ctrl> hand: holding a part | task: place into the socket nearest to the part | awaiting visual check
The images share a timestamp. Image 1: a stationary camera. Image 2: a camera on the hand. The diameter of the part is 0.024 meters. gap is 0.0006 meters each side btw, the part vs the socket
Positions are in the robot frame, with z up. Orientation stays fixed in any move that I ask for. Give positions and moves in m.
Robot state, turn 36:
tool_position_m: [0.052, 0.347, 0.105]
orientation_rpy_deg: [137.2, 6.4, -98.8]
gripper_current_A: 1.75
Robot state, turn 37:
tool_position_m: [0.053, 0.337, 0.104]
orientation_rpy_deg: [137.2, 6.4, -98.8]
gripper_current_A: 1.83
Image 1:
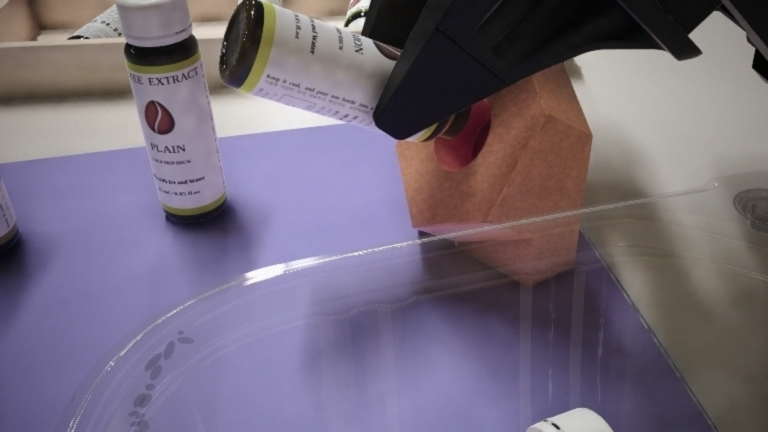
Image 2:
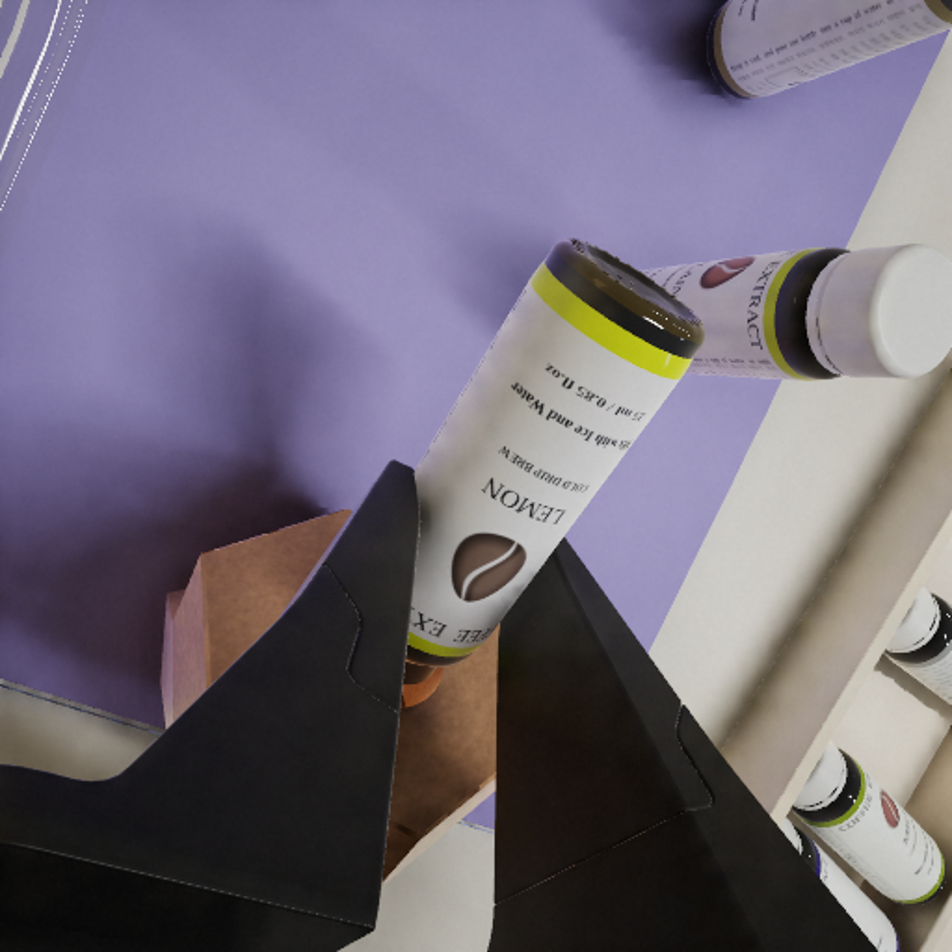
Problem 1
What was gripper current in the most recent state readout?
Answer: 1.83 A

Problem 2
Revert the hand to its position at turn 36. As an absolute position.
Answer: [0.052, 0.347, 0.105]

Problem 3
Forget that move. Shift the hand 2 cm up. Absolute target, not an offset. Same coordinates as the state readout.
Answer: [0.053, 0.337, 0.124]
